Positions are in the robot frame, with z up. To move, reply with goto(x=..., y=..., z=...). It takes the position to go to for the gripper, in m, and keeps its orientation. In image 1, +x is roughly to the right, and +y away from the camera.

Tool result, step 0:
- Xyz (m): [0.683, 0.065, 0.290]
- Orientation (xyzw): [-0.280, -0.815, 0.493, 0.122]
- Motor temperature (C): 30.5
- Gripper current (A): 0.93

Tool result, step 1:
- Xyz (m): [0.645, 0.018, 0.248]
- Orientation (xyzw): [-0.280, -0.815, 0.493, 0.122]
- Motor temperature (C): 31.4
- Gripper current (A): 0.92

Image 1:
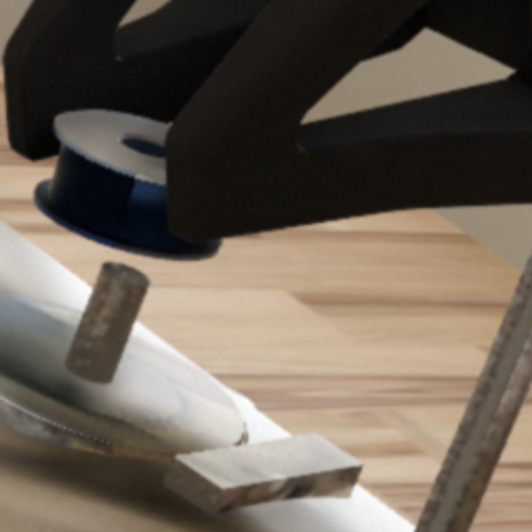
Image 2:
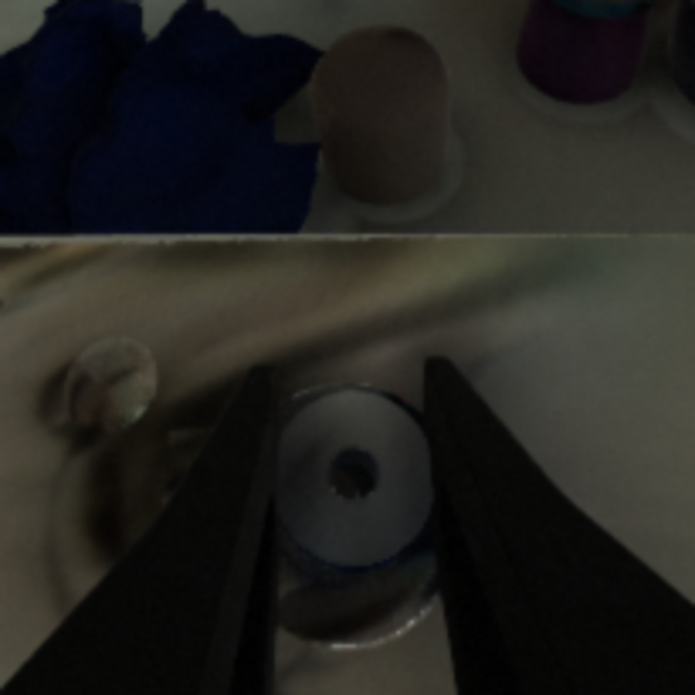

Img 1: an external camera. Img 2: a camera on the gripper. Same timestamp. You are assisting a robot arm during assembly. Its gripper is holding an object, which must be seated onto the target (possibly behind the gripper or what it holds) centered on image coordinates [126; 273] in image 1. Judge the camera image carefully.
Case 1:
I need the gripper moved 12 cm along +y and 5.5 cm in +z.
goto(x=0.645, y=0.138, z=0.303)
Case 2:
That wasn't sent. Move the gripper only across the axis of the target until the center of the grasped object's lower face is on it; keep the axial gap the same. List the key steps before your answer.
Now at [0.645, 0.018, 0.248]
Move by [0.002, -0.002, 0.000]
x: 0.645 + 0.002 = 0.647
y: 0.018 - 0.002 = 0.016
z: 0.248 + 0.000 = 0.248
So: goto(x=0.647, y=0.016, z=0.248)
